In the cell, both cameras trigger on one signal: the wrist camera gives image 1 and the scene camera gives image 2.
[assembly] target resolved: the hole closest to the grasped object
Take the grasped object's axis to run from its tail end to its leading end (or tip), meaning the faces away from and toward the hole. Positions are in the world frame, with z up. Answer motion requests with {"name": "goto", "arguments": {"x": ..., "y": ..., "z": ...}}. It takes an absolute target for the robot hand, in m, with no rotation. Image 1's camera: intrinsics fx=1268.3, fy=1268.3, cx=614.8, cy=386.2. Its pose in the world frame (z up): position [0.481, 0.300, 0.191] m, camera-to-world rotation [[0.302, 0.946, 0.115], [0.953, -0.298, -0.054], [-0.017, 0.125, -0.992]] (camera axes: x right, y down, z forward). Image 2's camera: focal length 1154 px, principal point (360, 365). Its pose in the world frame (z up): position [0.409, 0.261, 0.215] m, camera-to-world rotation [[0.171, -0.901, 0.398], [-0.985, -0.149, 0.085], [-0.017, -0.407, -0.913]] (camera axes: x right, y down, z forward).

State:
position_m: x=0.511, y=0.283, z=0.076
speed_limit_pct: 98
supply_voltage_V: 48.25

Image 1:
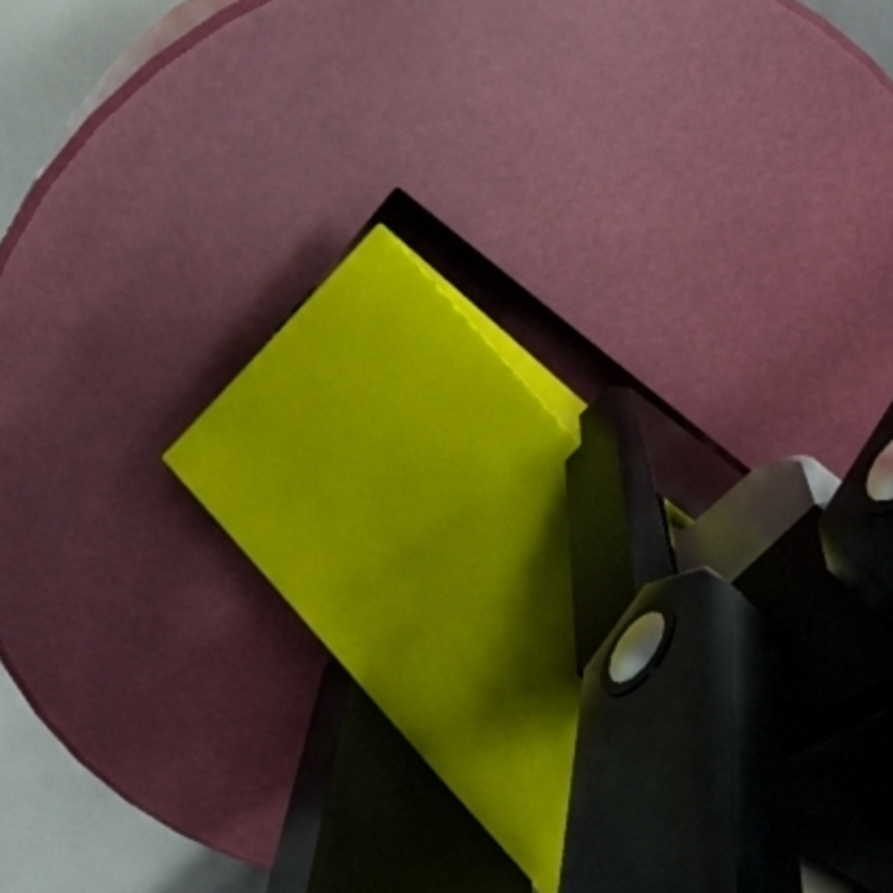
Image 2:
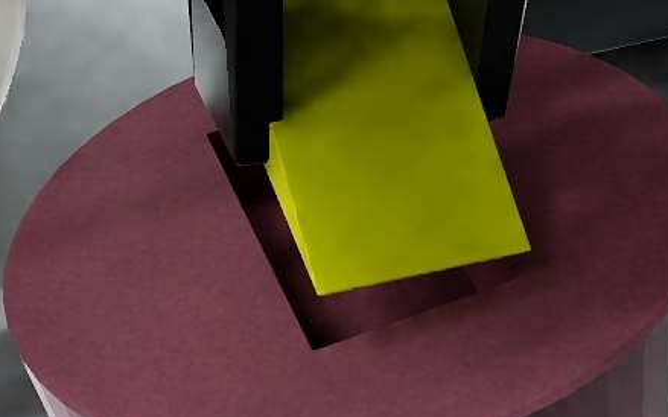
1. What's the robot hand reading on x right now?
0.511
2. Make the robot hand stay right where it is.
{"name": "goto", "arguments": {"x": 0.511, "y": 0.283, "z": 0.076}}
